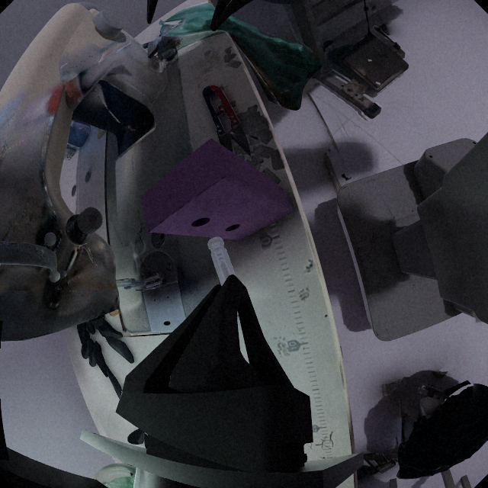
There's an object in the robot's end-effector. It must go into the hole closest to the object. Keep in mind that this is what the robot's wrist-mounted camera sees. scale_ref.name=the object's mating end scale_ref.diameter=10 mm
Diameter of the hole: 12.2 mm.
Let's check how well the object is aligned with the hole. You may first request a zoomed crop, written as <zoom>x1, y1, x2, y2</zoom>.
<zoom>150, 200, 250, 300</zoom>
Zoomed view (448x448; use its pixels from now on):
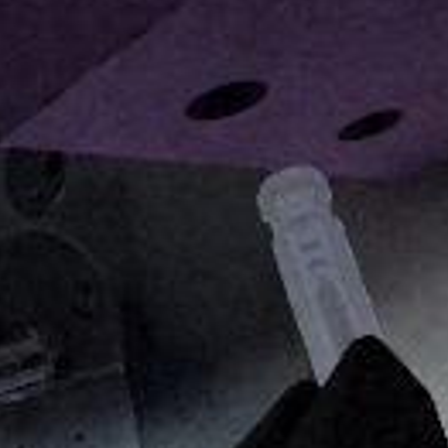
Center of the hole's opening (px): (226, 101)
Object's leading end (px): (286, 176)
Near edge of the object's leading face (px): (284, 166)
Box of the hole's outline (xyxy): [184, 80, 268, 121]
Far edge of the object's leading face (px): (289, 185)
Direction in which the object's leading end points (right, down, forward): [-0.34, -0.91, 0.22]
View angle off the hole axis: 68.8 deg
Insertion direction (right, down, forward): [-0.35, -0.91, 0.22]
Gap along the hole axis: 13 mm
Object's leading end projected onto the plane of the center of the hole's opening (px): (258, 95)
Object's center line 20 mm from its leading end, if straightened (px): (334, 312)
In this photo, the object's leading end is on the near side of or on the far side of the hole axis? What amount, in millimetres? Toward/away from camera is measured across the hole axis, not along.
Far side, 2 mm
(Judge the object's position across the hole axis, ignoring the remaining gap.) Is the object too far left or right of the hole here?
right
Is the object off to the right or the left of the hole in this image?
The right
